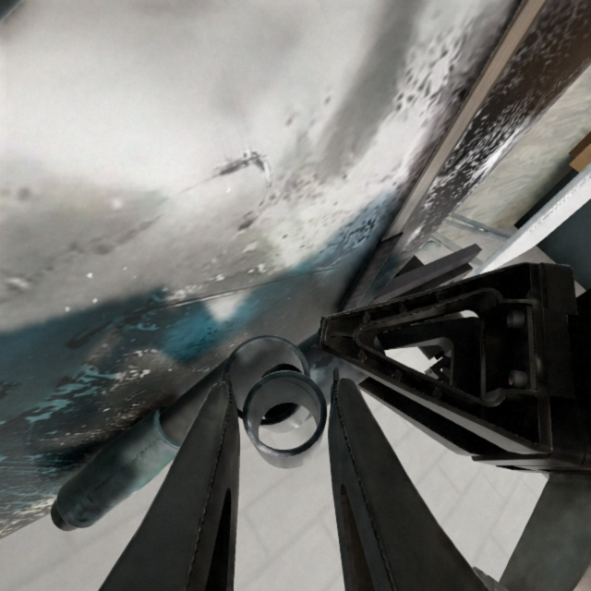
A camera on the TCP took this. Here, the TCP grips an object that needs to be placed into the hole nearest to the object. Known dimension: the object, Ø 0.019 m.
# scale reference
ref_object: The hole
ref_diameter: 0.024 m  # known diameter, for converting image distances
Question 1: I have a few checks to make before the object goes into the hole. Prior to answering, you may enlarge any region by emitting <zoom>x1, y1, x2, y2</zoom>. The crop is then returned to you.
<zoom>130, 241, 480, 591</zoom>
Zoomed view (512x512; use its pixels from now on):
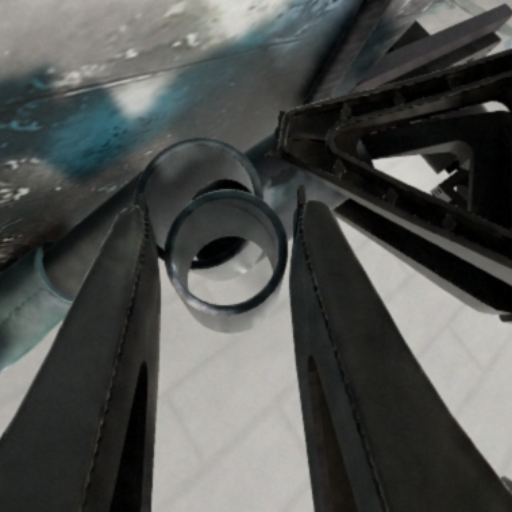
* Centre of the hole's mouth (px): (197, 200)
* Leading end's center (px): (230, 279)
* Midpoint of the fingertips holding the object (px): (222, 225)
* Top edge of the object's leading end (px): (231, 229)
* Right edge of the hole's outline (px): (254, 199)
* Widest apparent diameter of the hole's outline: 117 px
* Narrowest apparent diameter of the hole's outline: 111 px
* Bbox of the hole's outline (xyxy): [141, 145, 254, 259]
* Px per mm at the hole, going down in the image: 4.8
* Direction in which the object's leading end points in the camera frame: [0.01, 0.51, 0.86]

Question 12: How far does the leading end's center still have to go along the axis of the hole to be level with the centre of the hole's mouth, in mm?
Can't tell exactly when looking along the axis: about 0 to 9 mm. A side view would help.
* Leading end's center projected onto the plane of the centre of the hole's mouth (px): (233, 280)
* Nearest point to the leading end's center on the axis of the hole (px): (193, 195)

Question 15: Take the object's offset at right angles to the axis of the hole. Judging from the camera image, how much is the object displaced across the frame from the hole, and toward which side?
7.7 mm toward the right

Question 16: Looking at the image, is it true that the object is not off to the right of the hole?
No

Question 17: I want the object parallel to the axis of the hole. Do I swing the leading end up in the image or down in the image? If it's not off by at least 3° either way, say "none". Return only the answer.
Up

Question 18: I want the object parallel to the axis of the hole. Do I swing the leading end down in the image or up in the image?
Up

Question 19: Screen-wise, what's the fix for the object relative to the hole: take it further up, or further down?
Take it further up on the screen.
